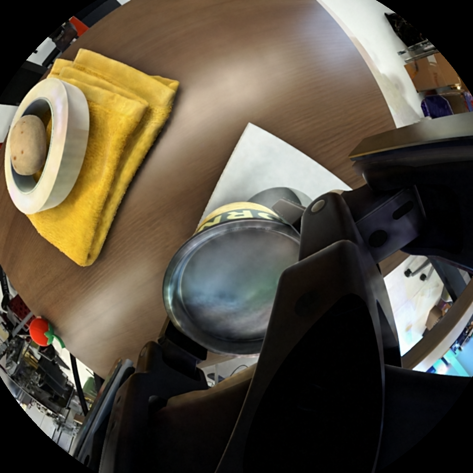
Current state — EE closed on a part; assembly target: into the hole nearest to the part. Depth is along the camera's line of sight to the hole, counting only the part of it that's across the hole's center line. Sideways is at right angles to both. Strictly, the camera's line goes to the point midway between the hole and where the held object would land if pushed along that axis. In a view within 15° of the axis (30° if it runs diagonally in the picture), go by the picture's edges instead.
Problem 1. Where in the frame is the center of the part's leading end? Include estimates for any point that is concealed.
(242, 251)
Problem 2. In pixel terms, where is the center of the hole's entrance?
(279, 235)
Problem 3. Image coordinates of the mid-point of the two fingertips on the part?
(238, 259)
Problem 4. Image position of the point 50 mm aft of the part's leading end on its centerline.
(248, 297)
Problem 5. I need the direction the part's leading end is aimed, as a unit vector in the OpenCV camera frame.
[-0.02, -0.30, 0.96]
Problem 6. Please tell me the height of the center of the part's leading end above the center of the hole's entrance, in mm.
3.6 mm
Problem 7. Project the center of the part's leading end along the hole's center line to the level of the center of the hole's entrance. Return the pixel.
(242, 249)
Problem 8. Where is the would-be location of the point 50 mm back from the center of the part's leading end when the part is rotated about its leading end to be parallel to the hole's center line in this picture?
(254, 303)
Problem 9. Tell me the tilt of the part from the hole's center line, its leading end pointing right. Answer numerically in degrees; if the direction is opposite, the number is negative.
1
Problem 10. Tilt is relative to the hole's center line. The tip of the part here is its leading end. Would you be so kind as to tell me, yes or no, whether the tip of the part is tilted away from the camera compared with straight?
Yes
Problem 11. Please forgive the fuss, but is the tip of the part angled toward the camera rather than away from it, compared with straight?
No
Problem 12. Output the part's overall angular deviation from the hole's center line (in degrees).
4°
